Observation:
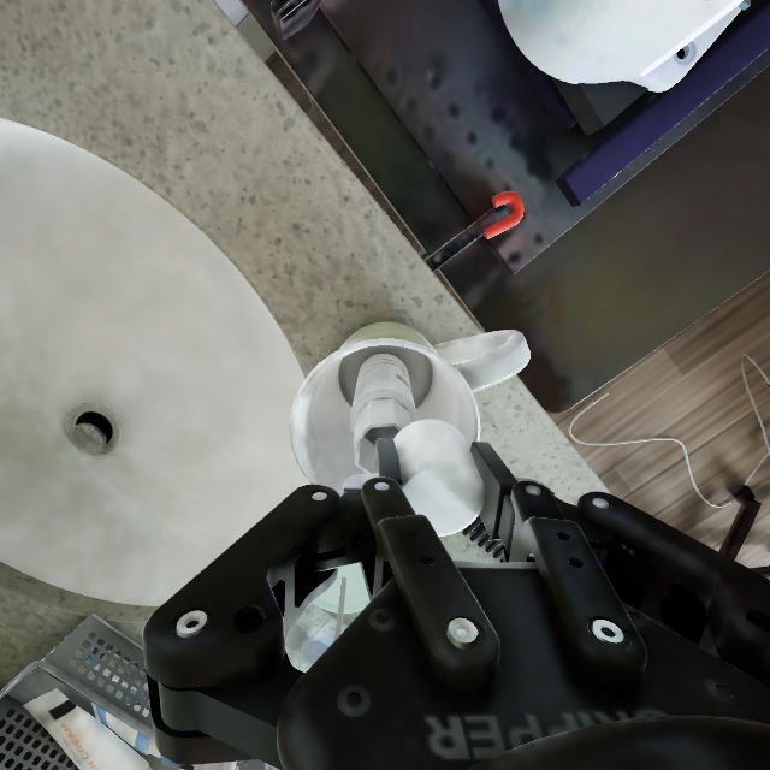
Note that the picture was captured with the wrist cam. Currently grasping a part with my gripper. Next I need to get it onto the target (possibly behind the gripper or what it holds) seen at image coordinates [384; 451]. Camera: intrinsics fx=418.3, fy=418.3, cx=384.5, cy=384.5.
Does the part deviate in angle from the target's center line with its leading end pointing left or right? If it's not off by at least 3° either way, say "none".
none

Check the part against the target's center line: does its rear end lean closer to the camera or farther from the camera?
farther

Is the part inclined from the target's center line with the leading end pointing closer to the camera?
yes

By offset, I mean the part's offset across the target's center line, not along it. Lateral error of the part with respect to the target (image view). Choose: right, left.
Right

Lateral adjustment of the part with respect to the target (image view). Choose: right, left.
Left

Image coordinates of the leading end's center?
[427, 453]

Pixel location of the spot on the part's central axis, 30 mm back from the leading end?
[438, 494]

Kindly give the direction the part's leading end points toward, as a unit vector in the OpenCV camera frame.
[-0.04, -0.34, 0.94]

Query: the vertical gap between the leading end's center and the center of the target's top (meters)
0.004 m

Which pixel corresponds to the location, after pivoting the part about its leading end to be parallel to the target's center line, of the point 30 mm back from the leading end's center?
[437, 490]

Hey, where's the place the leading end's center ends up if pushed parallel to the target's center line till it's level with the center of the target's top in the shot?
[426, 449]
